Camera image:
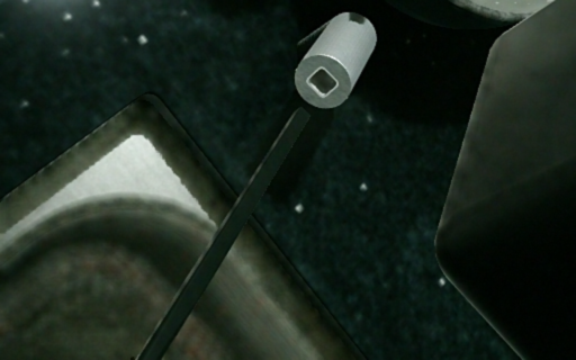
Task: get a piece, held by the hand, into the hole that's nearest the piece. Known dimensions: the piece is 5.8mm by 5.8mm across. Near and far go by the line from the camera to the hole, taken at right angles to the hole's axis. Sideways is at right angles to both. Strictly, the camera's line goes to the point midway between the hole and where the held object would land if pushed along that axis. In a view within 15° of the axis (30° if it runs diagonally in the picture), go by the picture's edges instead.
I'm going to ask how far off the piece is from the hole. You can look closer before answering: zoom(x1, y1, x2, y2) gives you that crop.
zoom(250, 30, 370, 150)
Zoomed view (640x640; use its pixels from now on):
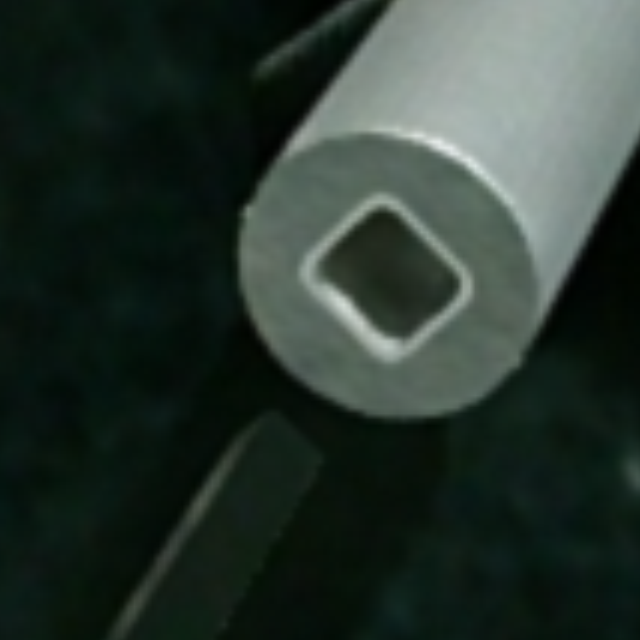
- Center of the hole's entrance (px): x=386, y=279
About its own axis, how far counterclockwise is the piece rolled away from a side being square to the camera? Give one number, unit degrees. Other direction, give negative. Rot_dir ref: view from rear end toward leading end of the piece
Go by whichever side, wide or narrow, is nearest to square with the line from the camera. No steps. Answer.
-15
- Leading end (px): x=279, y=448
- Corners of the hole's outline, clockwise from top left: x=302, y=272, x=382, y=197, x=470, y=286, x=389, y=358
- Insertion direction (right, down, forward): [0.31, -0.55, 0.78]
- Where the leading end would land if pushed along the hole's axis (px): x=364, y=313
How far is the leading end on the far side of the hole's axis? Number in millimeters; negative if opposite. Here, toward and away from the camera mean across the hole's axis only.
3.8
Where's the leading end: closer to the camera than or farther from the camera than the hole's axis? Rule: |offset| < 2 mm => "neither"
Farther
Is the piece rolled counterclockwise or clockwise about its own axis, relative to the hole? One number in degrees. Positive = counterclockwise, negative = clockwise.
-1
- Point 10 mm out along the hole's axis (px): x=351, y=334
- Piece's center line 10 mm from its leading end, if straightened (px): x=239, y=512
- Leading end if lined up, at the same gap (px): x=302, y=413
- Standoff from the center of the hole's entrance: 23.3 mm
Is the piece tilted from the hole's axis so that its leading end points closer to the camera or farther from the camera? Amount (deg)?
1 deg farther
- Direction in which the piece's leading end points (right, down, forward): [0.30, -0.54, 0.79]
